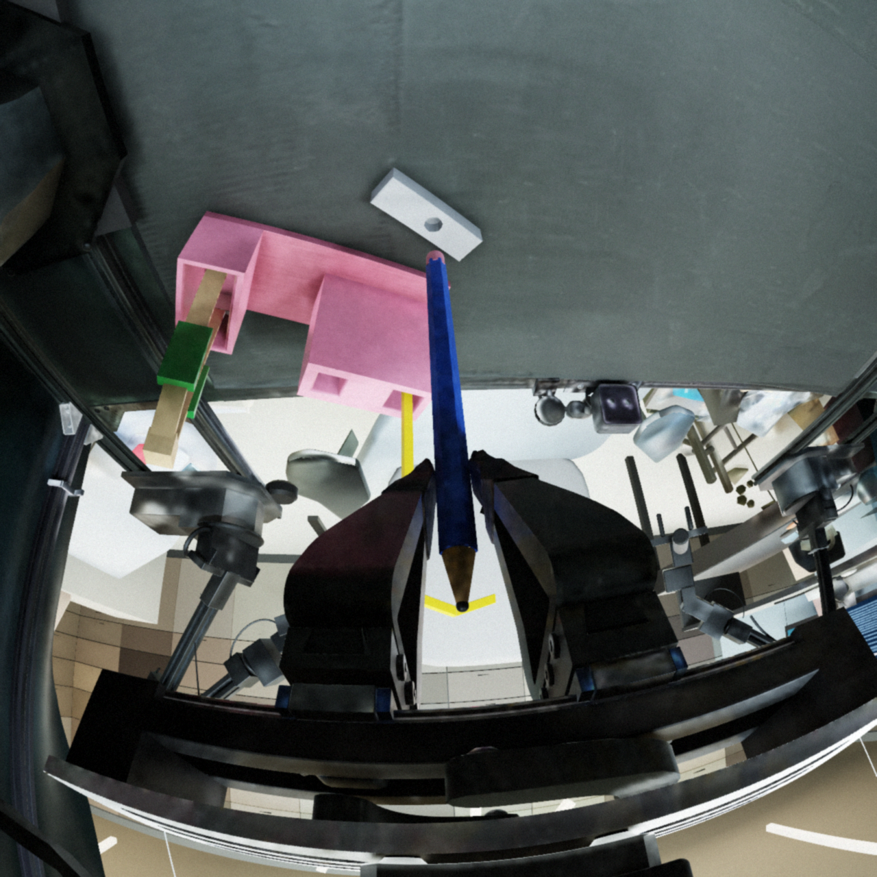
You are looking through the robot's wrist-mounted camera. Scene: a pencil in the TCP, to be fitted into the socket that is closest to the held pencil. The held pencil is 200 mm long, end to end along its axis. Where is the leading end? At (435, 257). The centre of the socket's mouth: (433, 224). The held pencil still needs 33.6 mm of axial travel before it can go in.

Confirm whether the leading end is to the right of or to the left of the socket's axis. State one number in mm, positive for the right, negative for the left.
-0.4

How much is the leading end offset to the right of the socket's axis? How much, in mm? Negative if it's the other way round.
-0.4

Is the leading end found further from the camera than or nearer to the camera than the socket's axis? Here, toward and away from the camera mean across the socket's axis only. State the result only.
Further

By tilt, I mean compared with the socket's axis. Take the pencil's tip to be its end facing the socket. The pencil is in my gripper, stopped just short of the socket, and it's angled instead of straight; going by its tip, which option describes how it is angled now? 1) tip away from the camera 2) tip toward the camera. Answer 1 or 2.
1

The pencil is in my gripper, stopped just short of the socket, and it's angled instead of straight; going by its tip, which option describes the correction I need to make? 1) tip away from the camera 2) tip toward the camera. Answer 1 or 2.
2
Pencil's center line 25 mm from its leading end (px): (436, 277)
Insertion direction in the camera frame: [-0.05, -0.86, 0.52]
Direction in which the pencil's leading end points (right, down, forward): [-0.04, -0.76, 0.65]
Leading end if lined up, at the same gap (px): (435, 254)
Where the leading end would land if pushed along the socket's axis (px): (432, 228)
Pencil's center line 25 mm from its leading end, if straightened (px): (436, 283)
